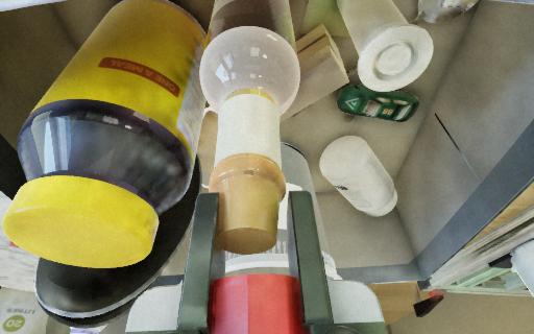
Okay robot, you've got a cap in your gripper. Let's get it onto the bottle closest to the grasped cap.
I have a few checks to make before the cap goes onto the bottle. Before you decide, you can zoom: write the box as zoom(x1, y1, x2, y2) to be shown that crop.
zoom(170, 184, 320, 334)
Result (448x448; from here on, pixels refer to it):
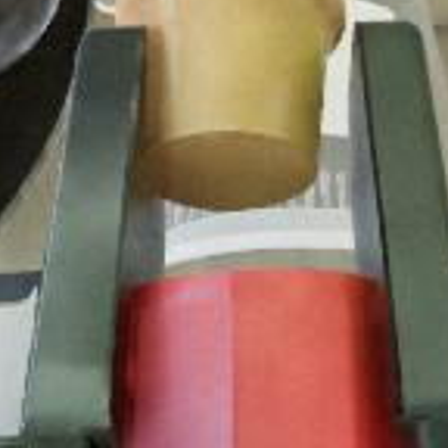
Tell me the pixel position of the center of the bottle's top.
(227, 175)
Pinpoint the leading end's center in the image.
(257, 293)
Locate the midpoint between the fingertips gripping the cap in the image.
(254, 70)
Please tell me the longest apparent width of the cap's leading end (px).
256
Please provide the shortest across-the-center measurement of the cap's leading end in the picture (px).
46
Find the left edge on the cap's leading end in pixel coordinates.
(126, 296)
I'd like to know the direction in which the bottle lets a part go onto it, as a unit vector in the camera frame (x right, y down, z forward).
[-0.02, -0.77, 0.64]
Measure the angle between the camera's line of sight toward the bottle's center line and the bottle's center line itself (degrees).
64
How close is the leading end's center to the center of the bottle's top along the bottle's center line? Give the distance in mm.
11.6 mm
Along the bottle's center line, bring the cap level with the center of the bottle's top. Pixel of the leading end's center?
(257, 176)
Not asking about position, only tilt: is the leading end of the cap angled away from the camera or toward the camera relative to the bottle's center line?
Toward
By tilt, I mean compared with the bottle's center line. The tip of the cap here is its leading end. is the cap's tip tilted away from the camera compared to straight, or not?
no
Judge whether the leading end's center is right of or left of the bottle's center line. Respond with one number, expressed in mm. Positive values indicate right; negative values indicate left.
2.9
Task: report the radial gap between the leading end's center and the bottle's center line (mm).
2.9
